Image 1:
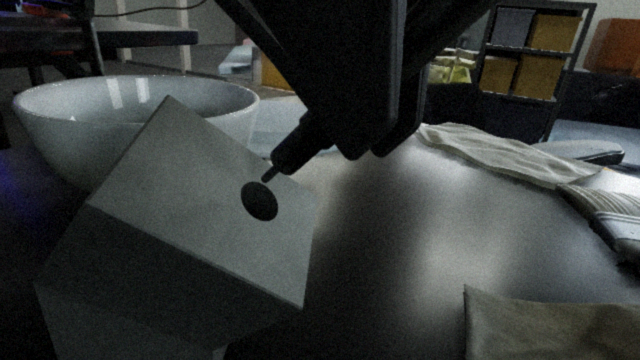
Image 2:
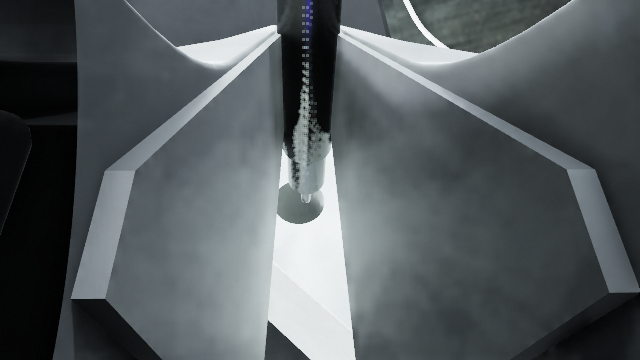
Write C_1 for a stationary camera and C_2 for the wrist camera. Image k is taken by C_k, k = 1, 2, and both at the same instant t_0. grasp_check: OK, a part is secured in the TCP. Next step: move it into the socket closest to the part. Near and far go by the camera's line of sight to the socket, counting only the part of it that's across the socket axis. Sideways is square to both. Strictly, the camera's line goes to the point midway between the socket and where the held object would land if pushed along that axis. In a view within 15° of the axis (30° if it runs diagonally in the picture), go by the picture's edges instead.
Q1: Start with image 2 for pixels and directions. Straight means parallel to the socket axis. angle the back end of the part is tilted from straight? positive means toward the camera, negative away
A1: +2°
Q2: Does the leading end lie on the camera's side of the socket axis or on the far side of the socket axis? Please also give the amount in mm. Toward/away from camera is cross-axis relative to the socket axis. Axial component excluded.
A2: 3.3 mm to the camera's side
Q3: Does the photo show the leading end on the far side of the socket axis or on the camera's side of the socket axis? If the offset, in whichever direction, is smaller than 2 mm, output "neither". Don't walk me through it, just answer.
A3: Camera's side
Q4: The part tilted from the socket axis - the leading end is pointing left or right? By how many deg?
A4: 1° left
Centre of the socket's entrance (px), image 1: [260, 201]
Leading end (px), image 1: [262, 180]
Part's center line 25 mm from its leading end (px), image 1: [323, 124]
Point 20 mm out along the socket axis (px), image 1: [306, 163]
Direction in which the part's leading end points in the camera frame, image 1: [-0.64, 0.52, 0.57]
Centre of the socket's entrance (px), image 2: [298, 201]
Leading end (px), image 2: [305, 200]
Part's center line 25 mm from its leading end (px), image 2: [307, 134]
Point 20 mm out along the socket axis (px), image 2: [297, 152]
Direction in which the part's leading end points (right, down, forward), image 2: [-0.03, 0.54, 0.84]
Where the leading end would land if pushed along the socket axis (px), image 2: [306, 213]
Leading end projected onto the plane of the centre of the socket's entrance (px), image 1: [250, 191]
